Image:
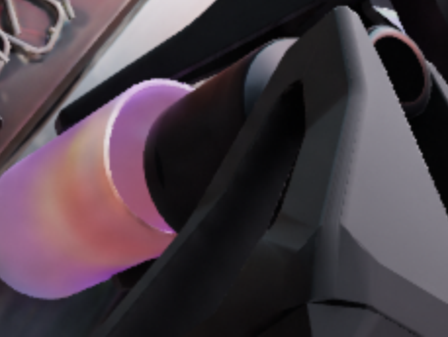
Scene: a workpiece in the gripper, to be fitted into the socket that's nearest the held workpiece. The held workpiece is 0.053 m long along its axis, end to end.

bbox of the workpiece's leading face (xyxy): [140, 99, 270, 250]
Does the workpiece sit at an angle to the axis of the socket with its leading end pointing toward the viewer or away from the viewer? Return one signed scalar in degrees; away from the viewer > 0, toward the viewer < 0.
-1.9
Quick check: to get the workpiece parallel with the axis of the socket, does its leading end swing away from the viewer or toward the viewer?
away
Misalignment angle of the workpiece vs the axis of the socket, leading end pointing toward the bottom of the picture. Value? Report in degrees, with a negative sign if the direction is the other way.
1.1
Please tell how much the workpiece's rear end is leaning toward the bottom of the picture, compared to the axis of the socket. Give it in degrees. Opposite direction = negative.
-1.1
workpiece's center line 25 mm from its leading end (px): (288, 128)
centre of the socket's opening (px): (174, 157)
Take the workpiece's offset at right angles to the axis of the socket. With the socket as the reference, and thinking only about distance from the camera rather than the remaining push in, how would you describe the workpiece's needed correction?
Further from the camera
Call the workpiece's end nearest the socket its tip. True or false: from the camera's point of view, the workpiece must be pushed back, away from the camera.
True
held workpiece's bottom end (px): (207, 172)
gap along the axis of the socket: 12.3 mm
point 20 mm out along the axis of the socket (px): (231, 126)
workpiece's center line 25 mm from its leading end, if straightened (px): (286, 132)
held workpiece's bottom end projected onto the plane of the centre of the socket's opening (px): (173, 189)
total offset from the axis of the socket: 6.2 mm
